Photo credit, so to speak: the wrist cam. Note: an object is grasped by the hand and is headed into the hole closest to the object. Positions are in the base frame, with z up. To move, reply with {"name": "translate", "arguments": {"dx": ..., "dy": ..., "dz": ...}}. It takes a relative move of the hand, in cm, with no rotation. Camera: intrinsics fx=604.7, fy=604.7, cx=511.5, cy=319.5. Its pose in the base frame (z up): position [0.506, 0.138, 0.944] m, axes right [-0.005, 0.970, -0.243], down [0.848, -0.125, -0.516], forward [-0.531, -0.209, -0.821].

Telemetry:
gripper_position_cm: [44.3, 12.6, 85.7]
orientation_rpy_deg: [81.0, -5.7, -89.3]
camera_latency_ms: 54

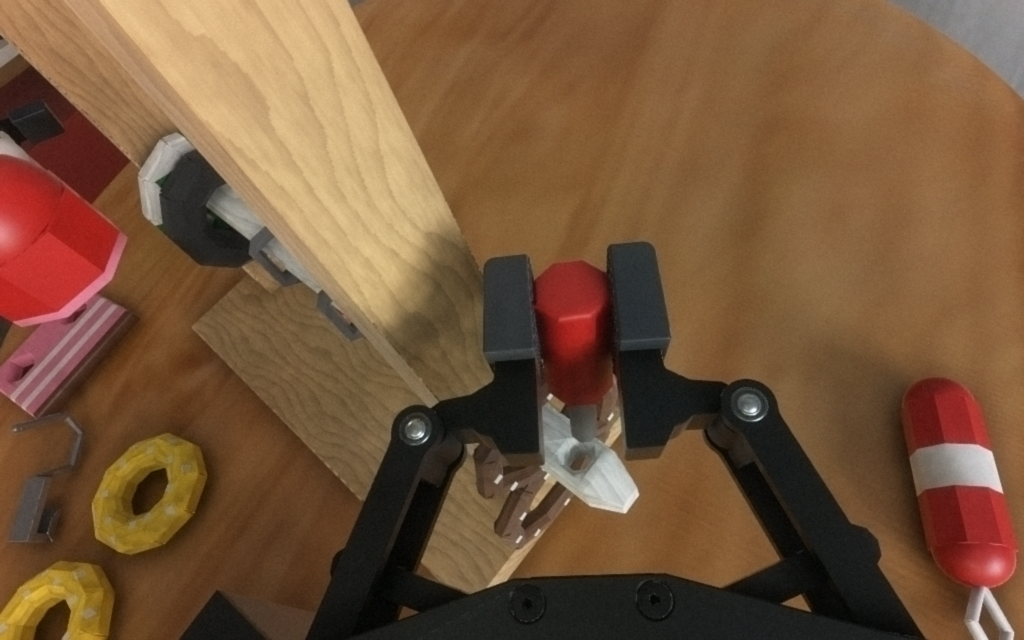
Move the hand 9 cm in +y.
{"name": "translate", "arguments": {"dx": 0.0, "dy": 9.0, "dz": 0.0}}

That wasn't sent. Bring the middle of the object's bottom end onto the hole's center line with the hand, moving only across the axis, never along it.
{"name": "translate", "arguments": {"dx": 0.0, "dy": -0.4, "dz": 0.0}}
